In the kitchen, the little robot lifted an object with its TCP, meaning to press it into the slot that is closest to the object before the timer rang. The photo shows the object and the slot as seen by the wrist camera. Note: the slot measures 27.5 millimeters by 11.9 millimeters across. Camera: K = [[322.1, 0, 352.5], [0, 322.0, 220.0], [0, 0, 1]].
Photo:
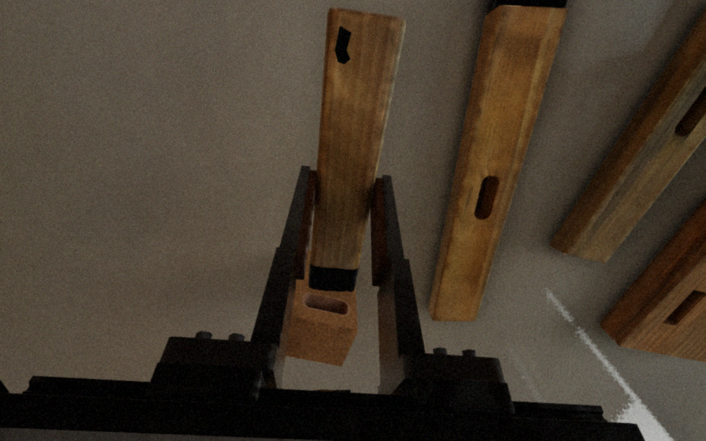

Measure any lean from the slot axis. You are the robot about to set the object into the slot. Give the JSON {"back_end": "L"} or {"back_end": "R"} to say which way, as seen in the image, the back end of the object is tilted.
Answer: {"back_end": "L"}
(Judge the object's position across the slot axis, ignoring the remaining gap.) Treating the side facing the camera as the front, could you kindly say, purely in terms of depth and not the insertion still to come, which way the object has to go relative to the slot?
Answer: Toward the back
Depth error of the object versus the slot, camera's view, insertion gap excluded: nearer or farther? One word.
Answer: nearer
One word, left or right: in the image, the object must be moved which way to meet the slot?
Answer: right
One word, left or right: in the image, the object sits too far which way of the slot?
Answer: left
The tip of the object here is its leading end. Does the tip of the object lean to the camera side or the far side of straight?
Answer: It leans to the far side, by 10°.
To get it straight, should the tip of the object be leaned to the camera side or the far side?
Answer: Lean it 10° to the camera side.
